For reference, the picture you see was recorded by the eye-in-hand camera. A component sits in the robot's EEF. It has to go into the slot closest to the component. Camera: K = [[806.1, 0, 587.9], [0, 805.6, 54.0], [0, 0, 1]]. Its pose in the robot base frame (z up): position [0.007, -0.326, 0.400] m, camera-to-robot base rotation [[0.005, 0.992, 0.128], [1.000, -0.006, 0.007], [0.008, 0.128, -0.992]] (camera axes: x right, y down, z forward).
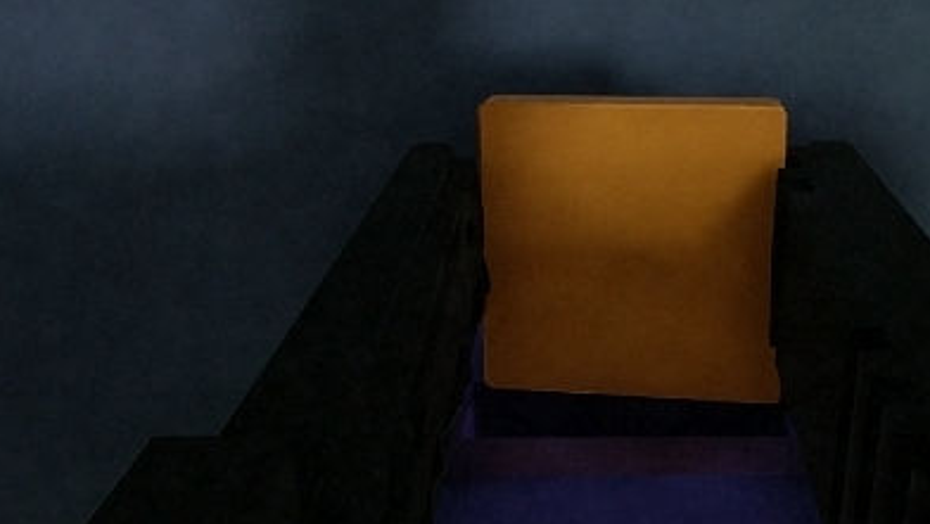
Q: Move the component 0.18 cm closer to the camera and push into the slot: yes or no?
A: No. That move goes the wrong way. Twist the component 7° counterclockwise, as seen from its rear end. Shift the component 0.18 cm farther from the camera. Then push it straight in.
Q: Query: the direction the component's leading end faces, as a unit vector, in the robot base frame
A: [1.00, 0.00, 0.01]
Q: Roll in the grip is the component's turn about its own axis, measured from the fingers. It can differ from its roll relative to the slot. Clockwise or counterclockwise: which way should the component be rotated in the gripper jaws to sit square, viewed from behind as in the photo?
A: Counterclockwise
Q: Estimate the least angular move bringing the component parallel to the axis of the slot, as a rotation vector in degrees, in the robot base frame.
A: [0, 1, 0]
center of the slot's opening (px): (633, 407)
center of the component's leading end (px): (630, 384)
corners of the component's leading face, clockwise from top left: (495, 364), (775, 379), (781, 406), (483, 389)
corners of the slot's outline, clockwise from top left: (474, 381), (787, 380), (813, 436), (459, 437)
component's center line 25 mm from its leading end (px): (630, 113)
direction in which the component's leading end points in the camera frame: [0.01, 0.99, 0.12]
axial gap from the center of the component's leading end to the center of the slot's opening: 0.33 cm
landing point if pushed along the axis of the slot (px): (630, 418)
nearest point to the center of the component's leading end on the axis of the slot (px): (633, 374)
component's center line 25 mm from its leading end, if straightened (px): (631, 114)
